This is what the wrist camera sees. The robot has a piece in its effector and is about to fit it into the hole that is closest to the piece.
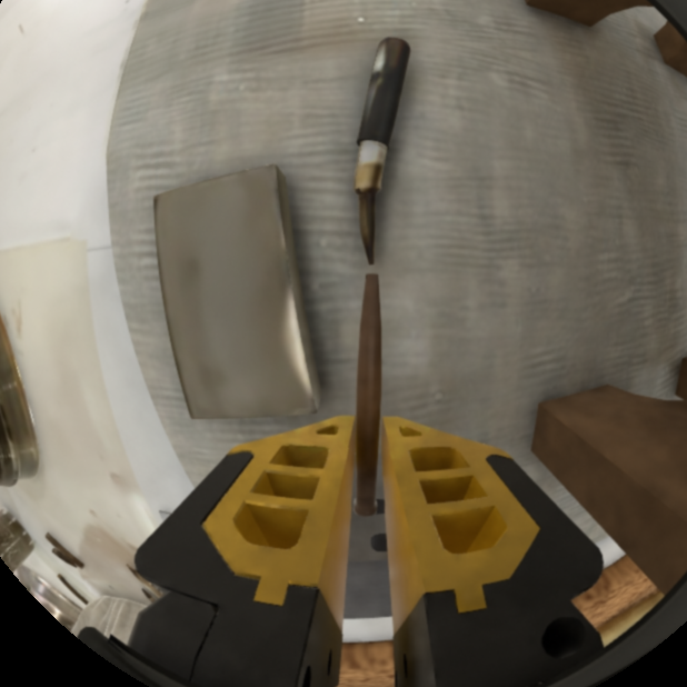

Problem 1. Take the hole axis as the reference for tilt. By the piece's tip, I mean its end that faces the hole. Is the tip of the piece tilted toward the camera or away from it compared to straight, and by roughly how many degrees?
Away from the camera, 10°
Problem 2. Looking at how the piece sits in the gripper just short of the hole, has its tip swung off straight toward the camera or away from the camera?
Its tip has swung 10° away from the camera.
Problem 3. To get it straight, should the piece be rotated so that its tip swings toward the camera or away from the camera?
Toward the camera
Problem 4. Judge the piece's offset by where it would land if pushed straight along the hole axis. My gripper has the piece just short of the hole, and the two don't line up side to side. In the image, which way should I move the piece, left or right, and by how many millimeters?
Right, 7.3 mm
